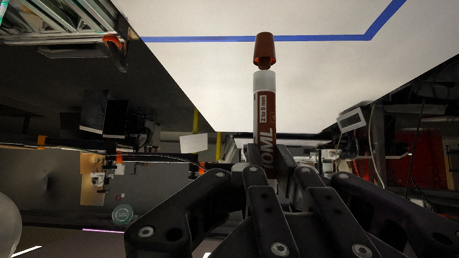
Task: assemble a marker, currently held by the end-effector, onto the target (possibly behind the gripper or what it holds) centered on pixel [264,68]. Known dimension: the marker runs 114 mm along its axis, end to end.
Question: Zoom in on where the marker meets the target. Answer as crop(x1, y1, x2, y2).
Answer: crop(210, 50, 310, 150)
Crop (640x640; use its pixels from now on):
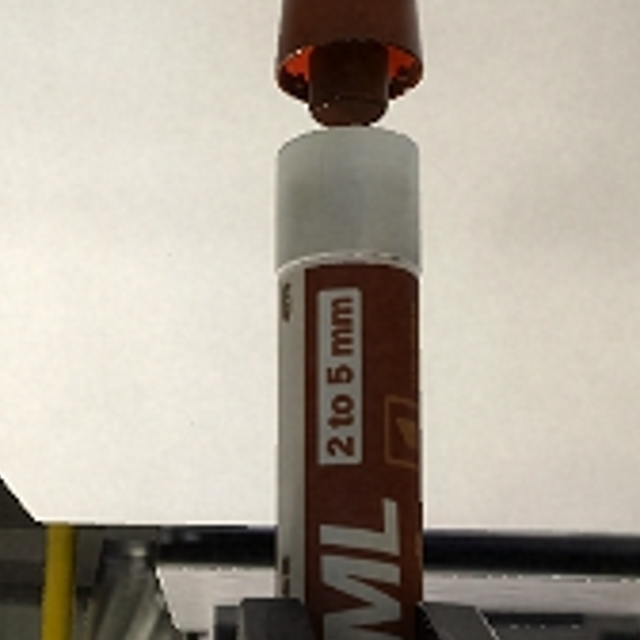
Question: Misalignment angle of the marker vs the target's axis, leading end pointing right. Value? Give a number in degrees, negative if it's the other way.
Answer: 0
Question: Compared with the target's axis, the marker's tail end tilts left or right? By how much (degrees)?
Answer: 0°
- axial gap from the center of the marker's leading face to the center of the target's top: 6.8 mm
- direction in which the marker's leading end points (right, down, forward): [0.02, -0.99, 0.17]
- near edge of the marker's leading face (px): [347, 124]
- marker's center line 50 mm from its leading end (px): [348, 553]
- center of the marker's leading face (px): [347, 154]
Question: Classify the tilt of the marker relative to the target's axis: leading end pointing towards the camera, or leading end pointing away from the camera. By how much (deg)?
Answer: towards, 1°
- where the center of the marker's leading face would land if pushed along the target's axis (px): [347, 103]
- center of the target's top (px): [348, 115]
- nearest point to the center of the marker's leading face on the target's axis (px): [348, 165]
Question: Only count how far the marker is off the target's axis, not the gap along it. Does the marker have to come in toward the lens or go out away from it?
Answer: out
